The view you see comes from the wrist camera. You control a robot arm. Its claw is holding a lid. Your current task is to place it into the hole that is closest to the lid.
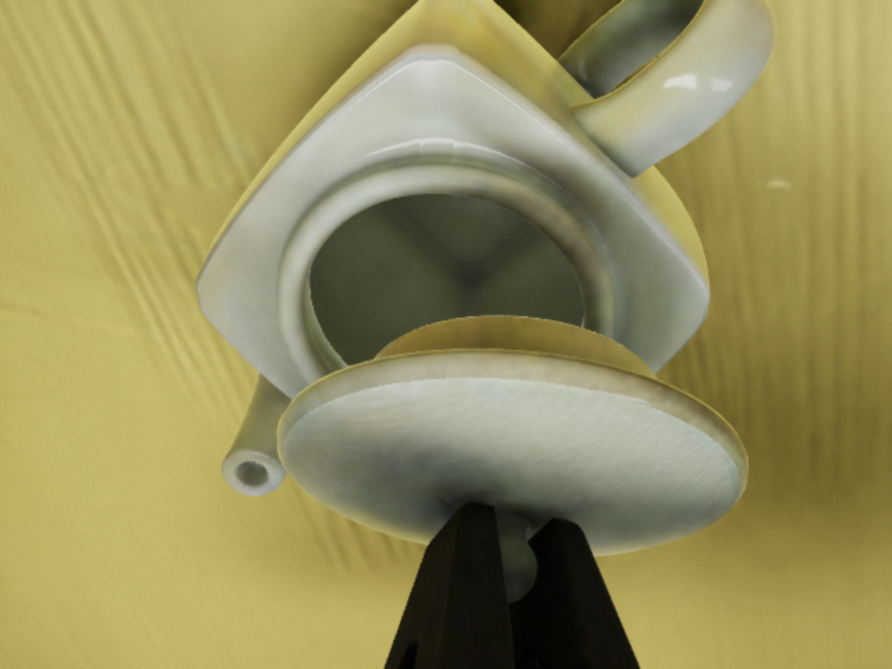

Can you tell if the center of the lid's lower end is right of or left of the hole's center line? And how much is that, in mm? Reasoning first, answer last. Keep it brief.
Leading end at (512, 390), hole at (440, 326)
Gap along the axis ≈ 14.8 mm
Pushed straight in, it lands at (515, 326)
Its miss has a component of 74.4 px right
Scale that way ≈ 7.13 px/mm
Offset = 74.4 / 7.13 = 10.4 mm
So: right, 10.4 mm
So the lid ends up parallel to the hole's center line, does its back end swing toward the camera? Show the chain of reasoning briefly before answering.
Leading end at (512, 390)
20 mm back along its center line: (502, 543)
If it were straight, that would be at (507, 501)
The difference has a component of 54.7 px away from the camera
At about 6.41 px/mm, that's 54.7 / 6.41 = 8.5 mm
Its back end leans asin(8.5 / 20) = 25° that way, so its leading end points toward the camera
So: yes
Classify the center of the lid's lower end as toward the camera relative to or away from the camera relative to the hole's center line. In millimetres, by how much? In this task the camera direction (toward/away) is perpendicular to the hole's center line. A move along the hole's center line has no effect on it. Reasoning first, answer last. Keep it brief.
Leading end at (512, 390), hole at (440, 326)
Gap along the axis ≈ 14.8 mm
Pushed straight in, it lands at (515, 326)
Its miss has a component of 8.3 px toward the camera
Scale that way ≈ 5.95 px/mm
Offset = 8.3 / 5.95 = 1.4 mm
So: toward, 1.4 mm
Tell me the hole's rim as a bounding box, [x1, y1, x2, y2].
[296, 194, 586, 438]
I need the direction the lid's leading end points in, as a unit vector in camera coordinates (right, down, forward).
[0.10, -0.85, 0.51]
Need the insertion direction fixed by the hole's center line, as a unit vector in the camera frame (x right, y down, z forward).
[0.09, -0.55, 0.83]
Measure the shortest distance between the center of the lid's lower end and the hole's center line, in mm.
10.5 mm
